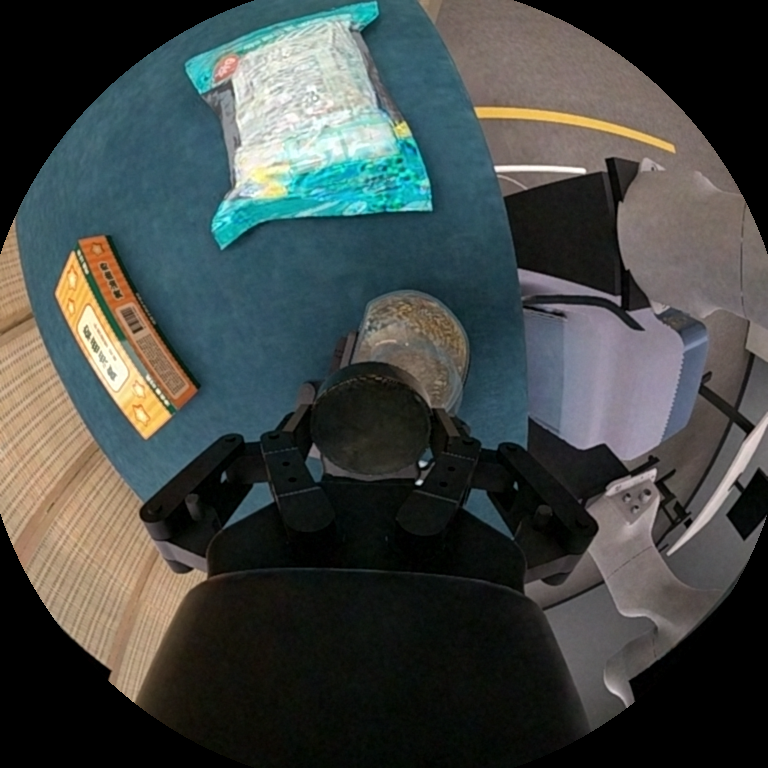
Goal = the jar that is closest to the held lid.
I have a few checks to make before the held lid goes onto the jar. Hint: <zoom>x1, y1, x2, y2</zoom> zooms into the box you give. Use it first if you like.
<zoom>240, 280, 540, 580</zoom>
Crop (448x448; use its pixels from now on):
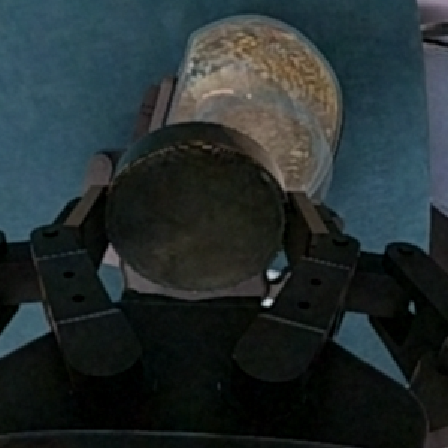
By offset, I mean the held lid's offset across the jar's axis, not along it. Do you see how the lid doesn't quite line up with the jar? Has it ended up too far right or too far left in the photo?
It's ended up too far left.
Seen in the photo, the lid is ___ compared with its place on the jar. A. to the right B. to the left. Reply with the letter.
B
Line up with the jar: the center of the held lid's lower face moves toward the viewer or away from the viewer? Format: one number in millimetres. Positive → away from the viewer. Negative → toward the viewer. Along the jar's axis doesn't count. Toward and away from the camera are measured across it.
-5
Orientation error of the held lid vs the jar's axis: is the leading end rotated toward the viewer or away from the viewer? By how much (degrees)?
0.4° toward
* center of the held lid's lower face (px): (197,200)
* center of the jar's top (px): (255,177)
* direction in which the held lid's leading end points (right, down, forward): [-0.01, -0.47, 0.88]
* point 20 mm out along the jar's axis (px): (261,207)
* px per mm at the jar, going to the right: 2.6
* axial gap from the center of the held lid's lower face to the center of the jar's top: 5 mm
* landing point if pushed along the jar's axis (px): (197,193)
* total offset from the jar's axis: 23 mm
